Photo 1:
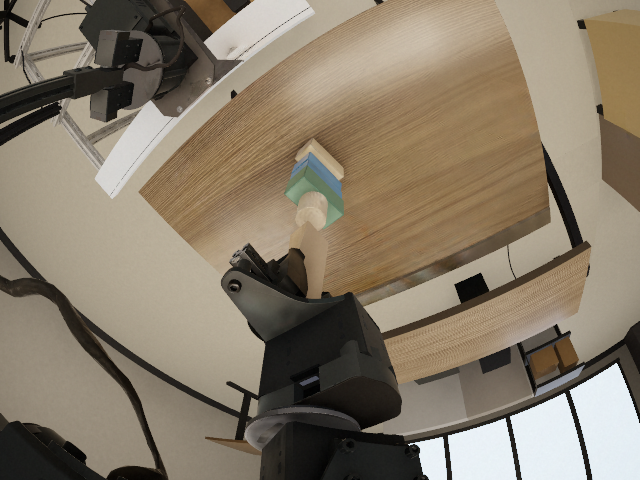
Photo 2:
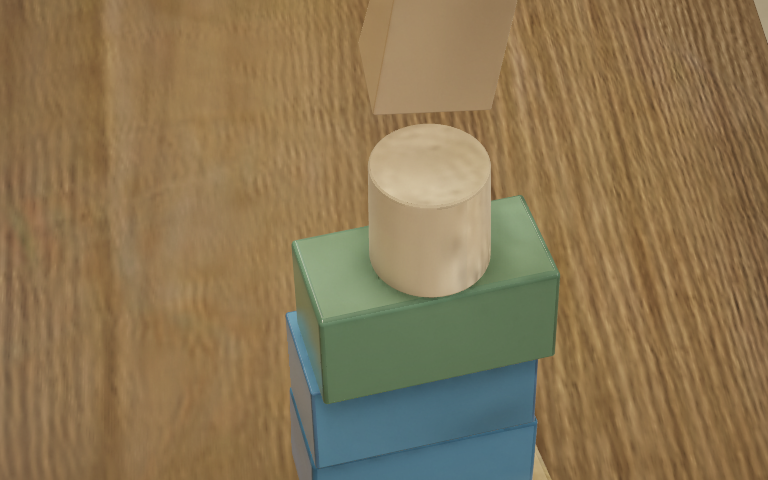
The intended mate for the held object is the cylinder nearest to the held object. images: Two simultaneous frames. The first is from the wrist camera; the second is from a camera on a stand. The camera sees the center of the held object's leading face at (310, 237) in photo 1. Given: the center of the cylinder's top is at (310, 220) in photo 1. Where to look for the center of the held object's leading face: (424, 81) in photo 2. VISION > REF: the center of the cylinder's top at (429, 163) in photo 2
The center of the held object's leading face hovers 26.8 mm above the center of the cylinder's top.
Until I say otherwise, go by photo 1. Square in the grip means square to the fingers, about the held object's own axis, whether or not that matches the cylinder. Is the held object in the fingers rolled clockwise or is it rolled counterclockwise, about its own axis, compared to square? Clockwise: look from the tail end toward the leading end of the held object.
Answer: counterclockwise
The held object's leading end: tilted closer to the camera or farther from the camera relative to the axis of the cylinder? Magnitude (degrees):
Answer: farther, 13°
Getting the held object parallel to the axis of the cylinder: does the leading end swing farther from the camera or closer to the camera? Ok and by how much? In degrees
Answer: closer, 13°
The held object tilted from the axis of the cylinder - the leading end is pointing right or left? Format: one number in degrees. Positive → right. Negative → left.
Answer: -1
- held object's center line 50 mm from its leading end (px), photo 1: (307, 267)
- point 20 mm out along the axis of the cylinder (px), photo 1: (308, 233)
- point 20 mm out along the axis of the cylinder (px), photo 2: (428, 98)
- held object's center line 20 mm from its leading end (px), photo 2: (439, 22)
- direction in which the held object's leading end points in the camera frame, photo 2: [-0.16, 0.59, 0.79]
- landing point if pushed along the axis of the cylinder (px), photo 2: (424, 168)
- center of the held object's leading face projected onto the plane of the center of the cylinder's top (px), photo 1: (312, 220)
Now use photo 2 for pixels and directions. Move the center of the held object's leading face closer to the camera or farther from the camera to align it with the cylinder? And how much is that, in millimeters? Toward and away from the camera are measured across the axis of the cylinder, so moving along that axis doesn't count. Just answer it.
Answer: farther, 2 mm
